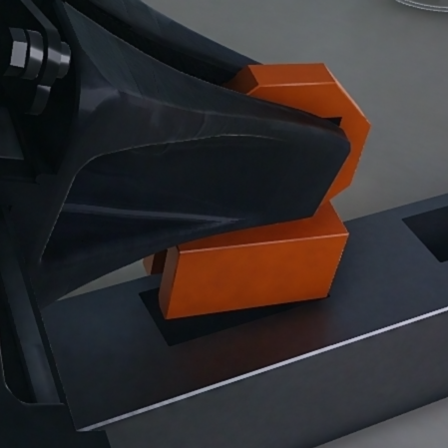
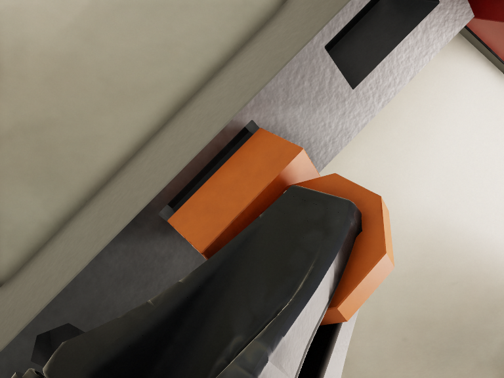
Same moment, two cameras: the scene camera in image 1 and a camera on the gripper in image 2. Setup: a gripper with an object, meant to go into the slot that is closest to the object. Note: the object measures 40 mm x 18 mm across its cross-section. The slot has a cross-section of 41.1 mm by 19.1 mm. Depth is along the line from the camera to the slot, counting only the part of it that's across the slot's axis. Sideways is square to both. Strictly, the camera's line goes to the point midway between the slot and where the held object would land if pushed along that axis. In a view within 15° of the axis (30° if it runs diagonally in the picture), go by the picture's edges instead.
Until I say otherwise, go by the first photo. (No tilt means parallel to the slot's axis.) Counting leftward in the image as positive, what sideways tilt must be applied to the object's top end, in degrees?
9°

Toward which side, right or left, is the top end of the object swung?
right

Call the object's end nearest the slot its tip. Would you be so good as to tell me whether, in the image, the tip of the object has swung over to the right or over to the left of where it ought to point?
It has swung 9° over to the left.

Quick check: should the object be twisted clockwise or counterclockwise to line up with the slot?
counterclockwise

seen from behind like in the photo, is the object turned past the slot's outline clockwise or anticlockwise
clockwise

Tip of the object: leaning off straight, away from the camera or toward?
Away
